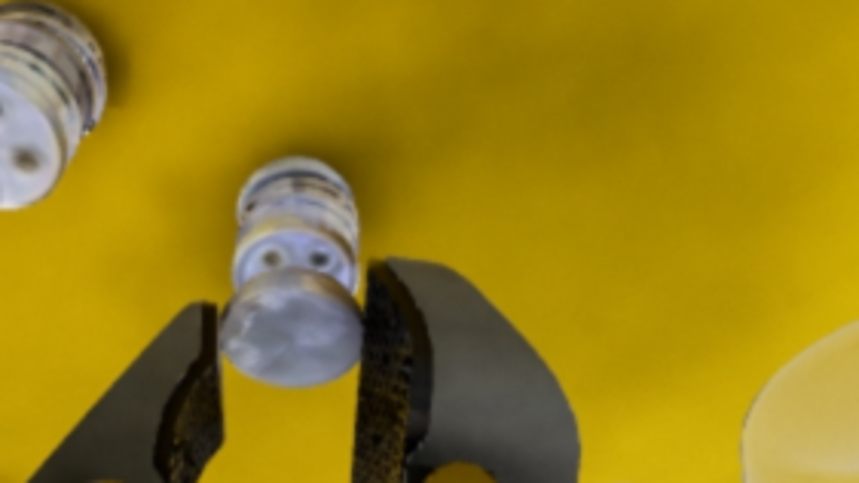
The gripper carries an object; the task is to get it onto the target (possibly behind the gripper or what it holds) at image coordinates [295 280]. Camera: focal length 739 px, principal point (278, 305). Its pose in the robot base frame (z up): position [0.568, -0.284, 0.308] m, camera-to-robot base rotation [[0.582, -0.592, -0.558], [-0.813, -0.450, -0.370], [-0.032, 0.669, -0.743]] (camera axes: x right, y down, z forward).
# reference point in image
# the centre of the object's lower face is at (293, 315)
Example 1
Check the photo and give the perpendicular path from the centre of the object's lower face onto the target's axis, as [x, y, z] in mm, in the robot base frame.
[-4.7, -3.5, 0.0]
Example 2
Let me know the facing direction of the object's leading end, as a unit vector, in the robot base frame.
[0.03, 0.01, -1.00]
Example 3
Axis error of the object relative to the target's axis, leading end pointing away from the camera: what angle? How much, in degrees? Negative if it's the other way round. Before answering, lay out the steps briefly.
Leading end at (293, 315)
10 mm back along its center line: (292, 356)
If it were straight, that would be at (292, 355)
The difference has a component of 1.2 px away from the camera
At about 4.13 px/mm, that's 1.2 / 4.13 = 0.3 mm
Its tail end leans asin(0.3 / 10) = 2° that way, so its leading end points towards the camera
Answer: -2
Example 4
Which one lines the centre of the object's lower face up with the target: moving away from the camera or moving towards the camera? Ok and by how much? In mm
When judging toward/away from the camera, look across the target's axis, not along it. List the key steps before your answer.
Leading end at (293, 315), target at (295, 280)
Gap along the axis ≈ 16.8 mm
Pushed straight on, it lands at (295, 257)
Its miss has a component of 22.9 px towards the camera
Scale that way ≈ 3.91 px/mm
Offset = 22.9 / 3.91 = 5.9 mm
Answer: 5.9 mm away
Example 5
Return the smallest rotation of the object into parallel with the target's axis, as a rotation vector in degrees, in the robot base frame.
[0, 2, 0]
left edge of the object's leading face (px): (228, 313)
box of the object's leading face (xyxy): [229, 266, 358, 359]
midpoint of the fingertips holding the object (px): (292, 314)
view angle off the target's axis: 40 degrees
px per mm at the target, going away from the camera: 3.8
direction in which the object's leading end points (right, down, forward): [0.05, -0.69, 0.72]
